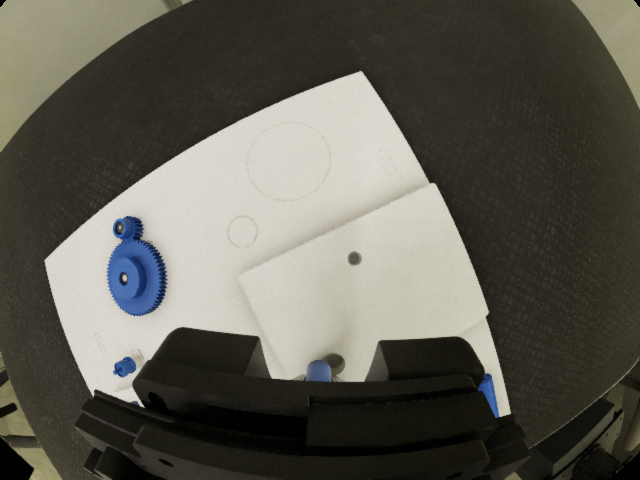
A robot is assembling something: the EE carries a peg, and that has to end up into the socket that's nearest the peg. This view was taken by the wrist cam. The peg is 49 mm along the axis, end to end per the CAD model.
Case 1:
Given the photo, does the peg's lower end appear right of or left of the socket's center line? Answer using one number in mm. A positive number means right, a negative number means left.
-9

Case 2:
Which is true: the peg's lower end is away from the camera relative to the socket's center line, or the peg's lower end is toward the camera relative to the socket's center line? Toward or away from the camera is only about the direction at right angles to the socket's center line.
Away

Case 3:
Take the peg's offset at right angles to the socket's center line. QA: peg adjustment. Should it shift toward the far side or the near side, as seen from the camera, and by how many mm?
Near side, 3 mm
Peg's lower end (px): [318, 370]
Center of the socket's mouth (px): [332, 364]
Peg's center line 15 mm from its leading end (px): [318, 379]
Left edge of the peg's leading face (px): [306, 370]
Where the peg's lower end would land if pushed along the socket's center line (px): [318, 367]
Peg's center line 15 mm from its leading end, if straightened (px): [317, 380]
